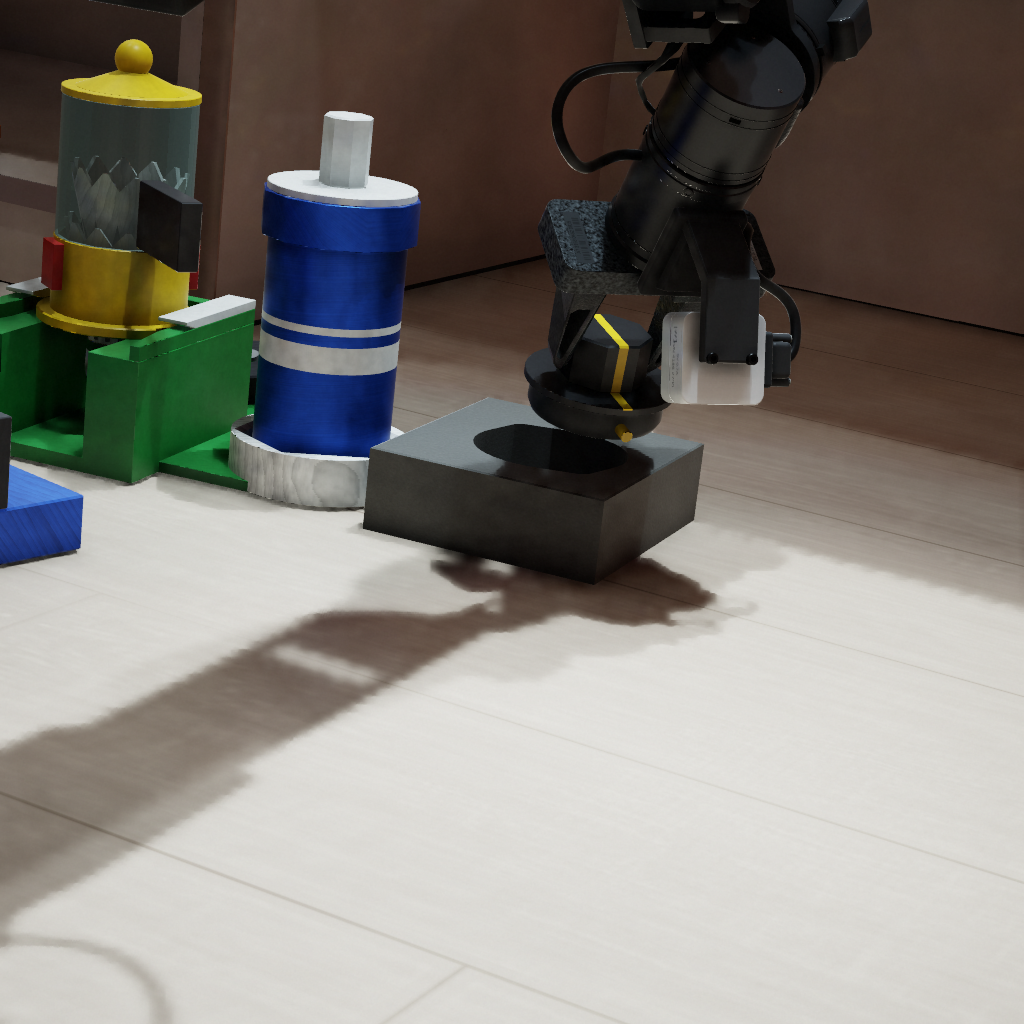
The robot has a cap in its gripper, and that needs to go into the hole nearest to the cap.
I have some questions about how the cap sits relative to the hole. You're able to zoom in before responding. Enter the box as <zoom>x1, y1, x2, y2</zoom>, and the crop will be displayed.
<zoom>400, 290, 780, 670</zoom>
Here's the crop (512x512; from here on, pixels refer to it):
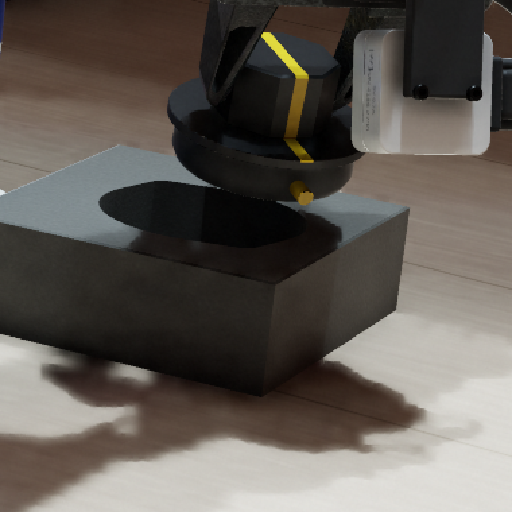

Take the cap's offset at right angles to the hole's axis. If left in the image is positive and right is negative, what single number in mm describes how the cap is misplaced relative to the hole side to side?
-20 mm

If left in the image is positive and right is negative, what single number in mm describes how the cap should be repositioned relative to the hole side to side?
+20 mm

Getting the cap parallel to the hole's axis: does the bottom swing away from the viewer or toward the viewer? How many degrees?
Toward, 9°

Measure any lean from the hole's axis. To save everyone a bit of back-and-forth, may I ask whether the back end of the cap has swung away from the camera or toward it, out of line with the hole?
Toward

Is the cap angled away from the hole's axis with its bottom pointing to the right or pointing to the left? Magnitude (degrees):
Left, 4°

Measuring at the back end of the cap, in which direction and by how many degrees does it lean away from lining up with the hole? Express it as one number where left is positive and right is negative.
-4°

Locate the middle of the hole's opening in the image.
[203, 213]

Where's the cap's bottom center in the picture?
[260, 164]

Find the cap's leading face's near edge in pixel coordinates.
[256, 199]

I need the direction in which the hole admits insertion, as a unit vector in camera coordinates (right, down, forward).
[-0.11, 0.95, 0.29]

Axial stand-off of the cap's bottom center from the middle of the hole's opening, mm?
22 mm

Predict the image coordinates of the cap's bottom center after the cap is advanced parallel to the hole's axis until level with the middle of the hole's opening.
[254, 218]

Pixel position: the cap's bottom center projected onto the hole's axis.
[209, 158]

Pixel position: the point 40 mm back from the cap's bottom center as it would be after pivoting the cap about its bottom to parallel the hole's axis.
[272, 62]
